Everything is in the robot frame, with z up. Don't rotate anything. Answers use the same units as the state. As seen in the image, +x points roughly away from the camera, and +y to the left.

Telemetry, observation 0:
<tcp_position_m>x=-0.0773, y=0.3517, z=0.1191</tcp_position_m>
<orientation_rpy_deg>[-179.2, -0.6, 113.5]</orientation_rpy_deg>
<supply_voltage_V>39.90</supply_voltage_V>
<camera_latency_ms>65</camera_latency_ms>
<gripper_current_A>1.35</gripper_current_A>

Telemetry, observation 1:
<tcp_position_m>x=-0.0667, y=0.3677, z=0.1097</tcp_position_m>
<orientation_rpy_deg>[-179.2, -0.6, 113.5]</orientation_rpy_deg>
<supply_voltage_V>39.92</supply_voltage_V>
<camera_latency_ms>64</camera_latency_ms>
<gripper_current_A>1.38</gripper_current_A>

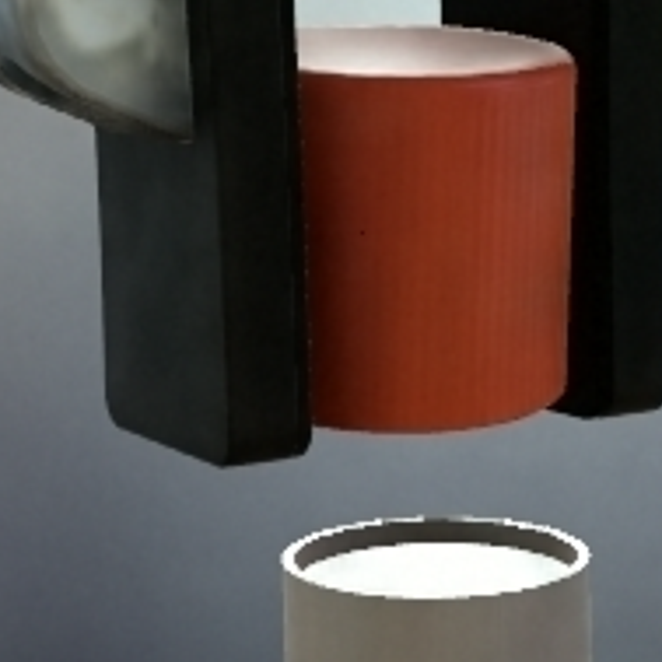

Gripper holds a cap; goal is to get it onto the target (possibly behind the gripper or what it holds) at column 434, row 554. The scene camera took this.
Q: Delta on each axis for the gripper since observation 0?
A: x=0.0106, y=0.0160, z=-0.0094
